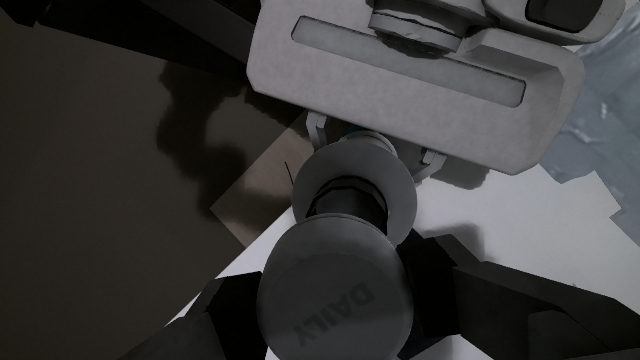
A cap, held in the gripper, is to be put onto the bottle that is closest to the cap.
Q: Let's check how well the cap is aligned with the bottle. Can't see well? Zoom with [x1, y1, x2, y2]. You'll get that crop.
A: [190, 100, 450, 360]
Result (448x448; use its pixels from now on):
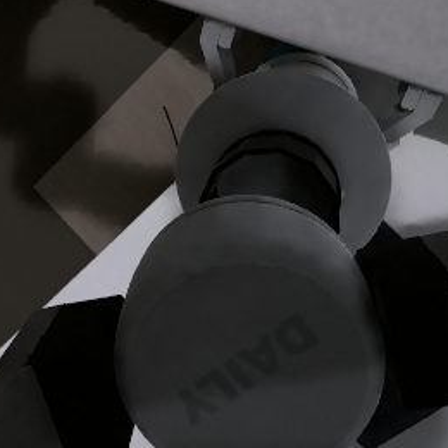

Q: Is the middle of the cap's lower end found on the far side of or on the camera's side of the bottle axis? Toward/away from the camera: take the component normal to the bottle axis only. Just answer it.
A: Far side

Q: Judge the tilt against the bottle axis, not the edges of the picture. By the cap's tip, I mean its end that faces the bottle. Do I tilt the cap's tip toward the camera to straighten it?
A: Yes.

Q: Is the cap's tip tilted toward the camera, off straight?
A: No.

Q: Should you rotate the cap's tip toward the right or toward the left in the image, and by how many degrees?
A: Toward the right, 8°

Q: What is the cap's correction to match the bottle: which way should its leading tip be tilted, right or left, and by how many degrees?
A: Right, 8 degrees

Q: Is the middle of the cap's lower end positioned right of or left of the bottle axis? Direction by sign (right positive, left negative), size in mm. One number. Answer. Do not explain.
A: +0.9

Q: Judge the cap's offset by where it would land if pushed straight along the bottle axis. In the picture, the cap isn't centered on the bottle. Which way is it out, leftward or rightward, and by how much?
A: Rightward, 0.9 mm
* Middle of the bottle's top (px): (267, 215)
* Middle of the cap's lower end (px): (247, 304)
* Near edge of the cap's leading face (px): (276, 196)
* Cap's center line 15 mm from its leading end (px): (247, 357)
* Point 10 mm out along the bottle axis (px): (262, 232)
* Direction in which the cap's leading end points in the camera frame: [0.04, -0.17, 0.98]
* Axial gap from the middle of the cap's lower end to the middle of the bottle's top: 33.8 mm
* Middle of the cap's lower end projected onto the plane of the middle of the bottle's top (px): (267, 228)
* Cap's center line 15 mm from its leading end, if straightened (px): (232, 360)
